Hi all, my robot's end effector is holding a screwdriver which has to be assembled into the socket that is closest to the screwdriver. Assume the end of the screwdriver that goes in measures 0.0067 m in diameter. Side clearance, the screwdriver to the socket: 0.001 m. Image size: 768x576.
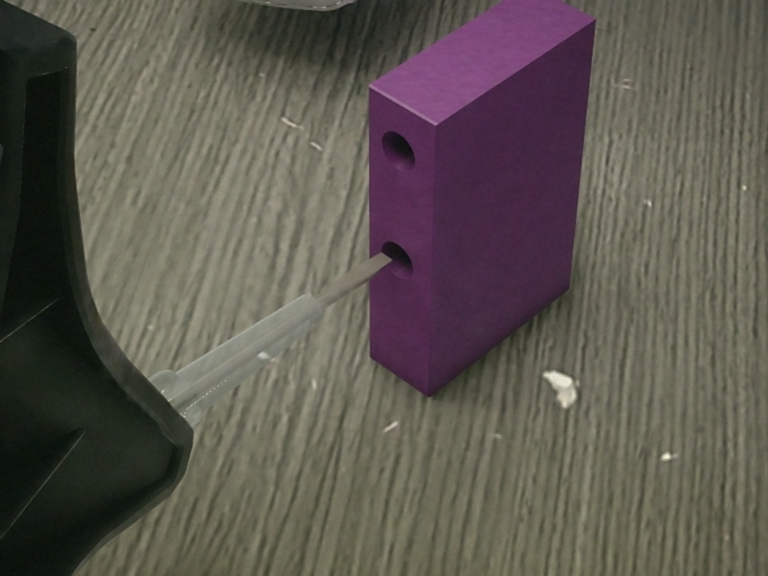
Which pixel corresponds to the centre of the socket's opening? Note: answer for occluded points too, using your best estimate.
(397, 260)
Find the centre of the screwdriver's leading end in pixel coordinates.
(386, 257)
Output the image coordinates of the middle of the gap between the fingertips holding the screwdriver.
(152, 379)
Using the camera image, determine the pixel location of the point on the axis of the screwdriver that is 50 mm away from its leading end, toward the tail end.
(215, 374)
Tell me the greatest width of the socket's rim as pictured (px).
43 px
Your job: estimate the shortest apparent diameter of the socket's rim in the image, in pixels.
23 px
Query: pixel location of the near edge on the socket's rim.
(407, 253)
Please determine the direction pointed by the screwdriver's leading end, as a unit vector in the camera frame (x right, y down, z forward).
[0.61, -0.43, 0.67]
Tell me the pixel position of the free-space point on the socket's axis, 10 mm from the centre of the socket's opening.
(361, 285)
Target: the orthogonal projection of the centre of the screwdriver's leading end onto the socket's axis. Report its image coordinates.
(389, 265)
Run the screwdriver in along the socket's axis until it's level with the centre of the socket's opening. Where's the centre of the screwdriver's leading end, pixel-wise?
(394, 251)
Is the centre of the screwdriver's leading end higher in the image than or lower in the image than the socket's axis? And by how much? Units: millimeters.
higher, 1.7 mm
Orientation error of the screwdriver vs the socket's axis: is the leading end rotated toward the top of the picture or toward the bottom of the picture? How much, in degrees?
down, 0.5 deg
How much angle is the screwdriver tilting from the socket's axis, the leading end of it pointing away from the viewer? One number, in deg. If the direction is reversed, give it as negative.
10.1
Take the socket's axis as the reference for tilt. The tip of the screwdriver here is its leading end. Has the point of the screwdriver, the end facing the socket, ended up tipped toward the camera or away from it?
Away from it
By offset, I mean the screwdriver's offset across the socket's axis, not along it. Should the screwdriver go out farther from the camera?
Yes
